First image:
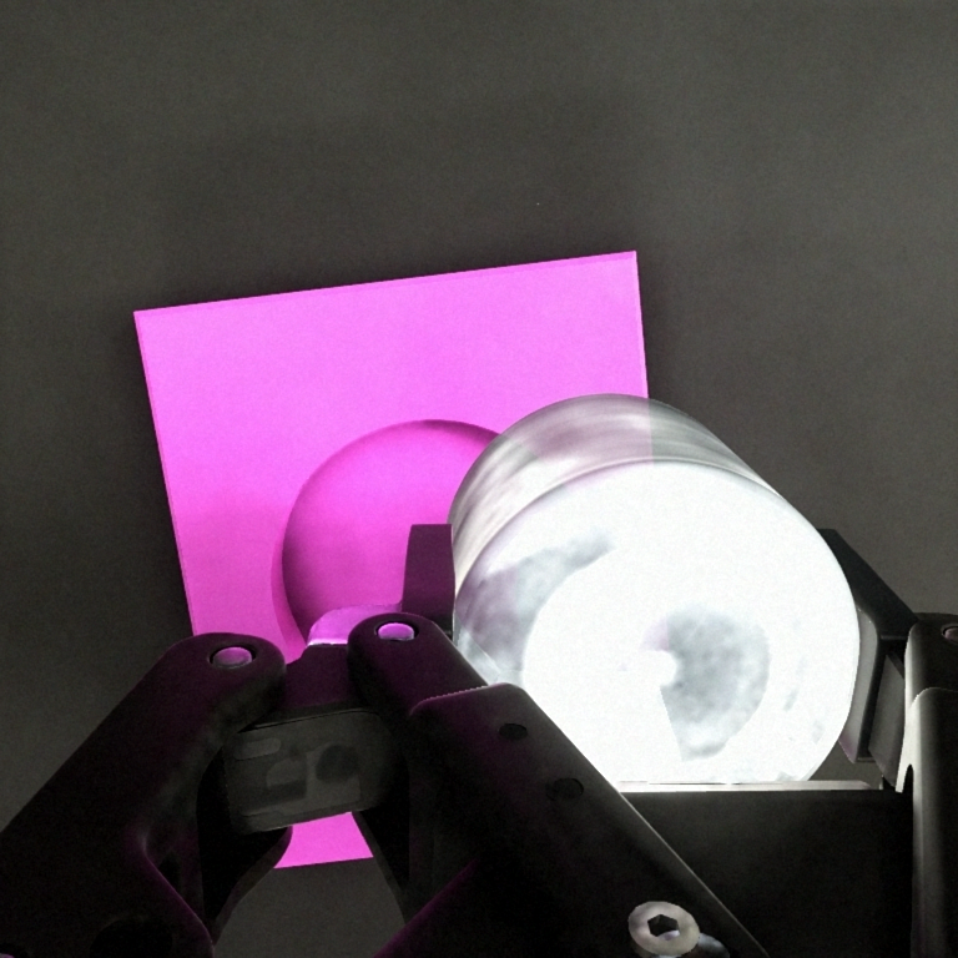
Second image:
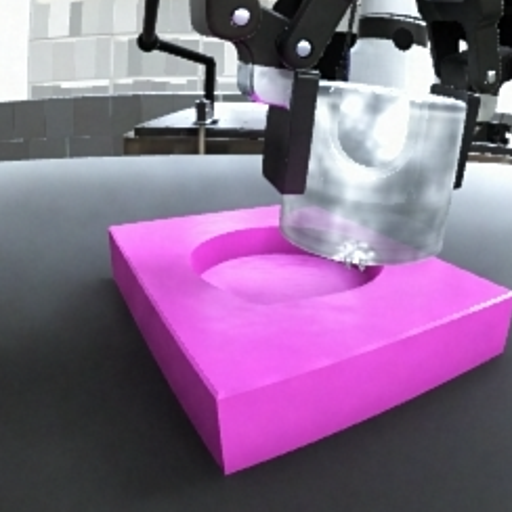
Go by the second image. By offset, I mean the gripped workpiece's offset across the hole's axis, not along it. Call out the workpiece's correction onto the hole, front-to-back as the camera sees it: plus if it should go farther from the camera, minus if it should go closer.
-21.1 mm
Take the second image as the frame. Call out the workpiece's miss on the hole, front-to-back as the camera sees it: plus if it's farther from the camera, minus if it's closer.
+21.1 mm
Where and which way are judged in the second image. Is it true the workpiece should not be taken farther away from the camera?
Yes
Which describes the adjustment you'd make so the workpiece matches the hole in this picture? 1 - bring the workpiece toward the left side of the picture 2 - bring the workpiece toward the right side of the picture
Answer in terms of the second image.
1
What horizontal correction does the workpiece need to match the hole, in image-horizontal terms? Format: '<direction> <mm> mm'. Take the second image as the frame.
left 24.3 mm
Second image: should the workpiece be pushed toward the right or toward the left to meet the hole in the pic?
toward the left
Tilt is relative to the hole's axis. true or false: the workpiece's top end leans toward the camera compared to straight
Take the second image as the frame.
true
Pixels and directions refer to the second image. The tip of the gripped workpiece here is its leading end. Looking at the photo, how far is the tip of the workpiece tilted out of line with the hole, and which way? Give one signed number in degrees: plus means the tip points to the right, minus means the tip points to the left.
-3°
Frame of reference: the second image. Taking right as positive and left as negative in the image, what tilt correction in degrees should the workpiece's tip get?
3°
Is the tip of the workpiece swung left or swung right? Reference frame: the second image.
It's swung left.
